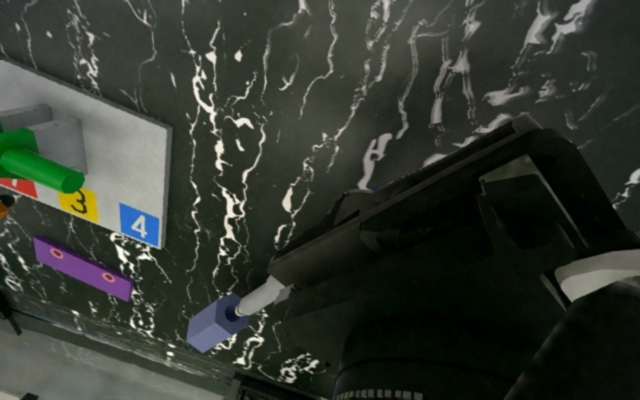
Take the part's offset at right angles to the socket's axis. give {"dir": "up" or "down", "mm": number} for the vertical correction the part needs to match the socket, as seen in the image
{"dir": "up", "mm": 2}

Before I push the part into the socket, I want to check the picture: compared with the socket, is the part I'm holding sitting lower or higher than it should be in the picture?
lower

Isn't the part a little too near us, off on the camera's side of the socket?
Yes

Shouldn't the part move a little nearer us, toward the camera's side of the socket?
No

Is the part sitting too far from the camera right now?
No
